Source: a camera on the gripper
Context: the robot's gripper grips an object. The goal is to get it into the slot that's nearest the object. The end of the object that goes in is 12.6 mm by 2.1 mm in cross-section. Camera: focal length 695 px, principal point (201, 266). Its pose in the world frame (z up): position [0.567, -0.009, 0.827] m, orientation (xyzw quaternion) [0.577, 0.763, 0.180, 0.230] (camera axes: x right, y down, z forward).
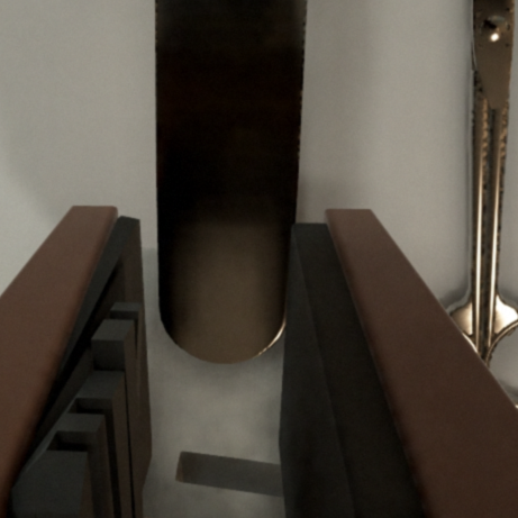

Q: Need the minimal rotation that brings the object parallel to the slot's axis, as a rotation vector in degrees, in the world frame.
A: [-6, 23, -2]
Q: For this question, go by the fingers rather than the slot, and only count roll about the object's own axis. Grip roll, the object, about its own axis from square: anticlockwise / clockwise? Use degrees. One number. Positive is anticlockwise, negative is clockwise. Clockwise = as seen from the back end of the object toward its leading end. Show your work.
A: Across its leading end, its midline runs from (182, 356) to (264, 359)
Square in the fingers, that would run from (182, 357) to (264, 358)
So it's rolled about 1° clockwise
Final answer: -1
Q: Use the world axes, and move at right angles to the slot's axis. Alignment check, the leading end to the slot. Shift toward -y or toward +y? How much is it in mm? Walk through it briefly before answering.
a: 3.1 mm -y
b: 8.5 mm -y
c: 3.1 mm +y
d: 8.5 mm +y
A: Move to the right ≈ 2.2 mm, along [-0.24, 0.97, -0.09]
Move further from the camera ≈ -6.7 mm, along [-0.25, -0.15, -0.96]
y: 2.2 × 0.97 + -6.7 × -0.15 = 3.1 mm
Final answer: c
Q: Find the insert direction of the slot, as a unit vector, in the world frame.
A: [0.94, 0.21, -0.28]
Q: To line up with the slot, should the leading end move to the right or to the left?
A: Right
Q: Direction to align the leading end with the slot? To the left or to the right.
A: Right
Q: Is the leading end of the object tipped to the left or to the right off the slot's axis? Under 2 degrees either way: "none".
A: none
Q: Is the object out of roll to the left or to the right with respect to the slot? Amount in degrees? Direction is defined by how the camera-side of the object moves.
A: Right, 6 degrees
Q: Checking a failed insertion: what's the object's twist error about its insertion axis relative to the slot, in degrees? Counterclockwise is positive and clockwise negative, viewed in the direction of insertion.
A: 6°
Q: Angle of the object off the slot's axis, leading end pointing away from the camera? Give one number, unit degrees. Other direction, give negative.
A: -24
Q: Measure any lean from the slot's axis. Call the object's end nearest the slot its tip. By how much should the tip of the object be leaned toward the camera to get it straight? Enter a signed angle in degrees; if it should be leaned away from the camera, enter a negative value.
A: -24°
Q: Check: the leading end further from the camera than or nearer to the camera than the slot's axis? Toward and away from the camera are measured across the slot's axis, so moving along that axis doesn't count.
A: Further
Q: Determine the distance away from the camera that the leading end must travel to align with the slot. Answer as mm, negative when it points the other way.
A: -6.7
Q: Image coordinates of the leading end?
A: (223, 357)
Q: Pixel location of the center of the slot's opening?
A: (242, 474)
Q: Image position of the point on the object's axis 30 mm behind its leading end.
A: (229, 47)
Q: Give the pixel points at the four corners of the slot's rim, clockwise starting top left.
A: (180, 450), (309, 468), (307, 501), (174, 481)
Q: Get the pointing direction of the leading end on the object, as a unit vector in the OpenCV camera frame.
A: [0.00, 0.90, 0.43]
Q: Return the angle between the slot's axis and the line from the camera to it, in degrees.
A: 24 degrees
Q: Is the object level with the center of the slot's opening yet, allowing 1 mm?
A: No
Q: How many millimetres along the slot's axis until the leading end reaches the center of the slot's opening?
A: 12.4 mm
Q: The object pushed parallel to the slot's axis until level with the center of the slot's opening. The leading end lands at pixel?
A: (223, 418)
